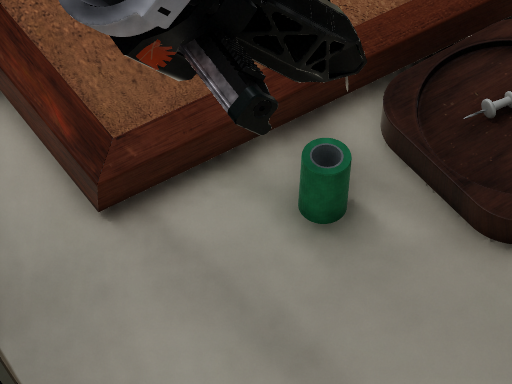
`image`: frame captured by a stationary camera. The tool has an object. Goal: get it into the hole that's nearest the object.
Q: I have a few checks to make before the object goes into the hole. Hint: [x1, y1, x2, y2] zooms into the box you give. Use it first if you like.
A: [270, 50, 410, 190]
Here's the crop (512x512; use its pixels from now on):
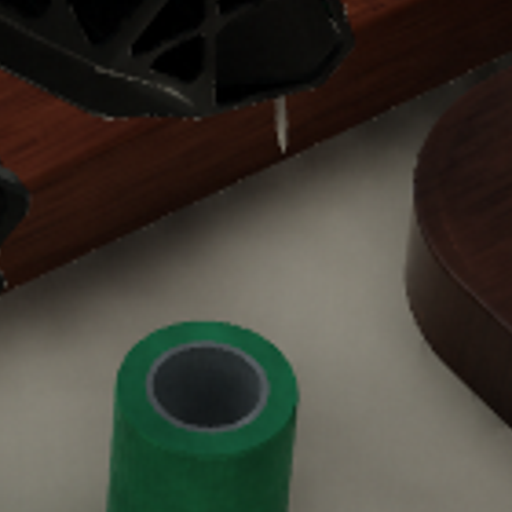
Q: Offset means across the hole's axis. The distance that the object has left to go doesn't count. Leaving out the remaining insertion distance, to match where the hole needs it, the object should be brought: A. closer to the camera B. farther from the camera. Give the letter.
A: A
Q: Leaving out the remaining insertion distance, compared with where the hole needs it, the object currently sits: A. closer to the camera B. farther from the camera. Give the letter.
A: B
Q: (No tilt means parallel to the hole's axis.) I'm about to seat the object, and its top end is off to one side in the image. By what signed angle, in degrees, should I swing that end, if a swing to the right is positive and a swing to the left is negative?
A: 6°
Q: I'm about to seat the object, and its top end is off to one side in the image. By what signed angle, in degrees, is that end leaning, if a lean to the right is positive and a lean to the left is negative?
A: -6°
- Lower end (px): [283, 151]
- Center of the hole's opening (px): [207, 386]
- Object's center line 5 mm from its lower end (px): [281, 115]
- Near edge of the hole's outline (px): [203, 427]
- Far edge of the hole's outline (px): [210, 346]
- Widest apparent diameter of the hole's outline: 109 px
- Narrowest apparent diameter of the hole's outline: 80 px
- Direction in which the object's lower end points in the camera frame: [0.08, 0.67, 0.73]
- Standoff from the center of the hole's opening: 29.2 mm
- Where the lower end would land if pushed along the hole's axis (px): [265, 351]
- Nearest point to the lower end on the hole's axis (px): [224, 187]
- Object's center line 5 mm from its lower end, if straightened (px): [286, 116]
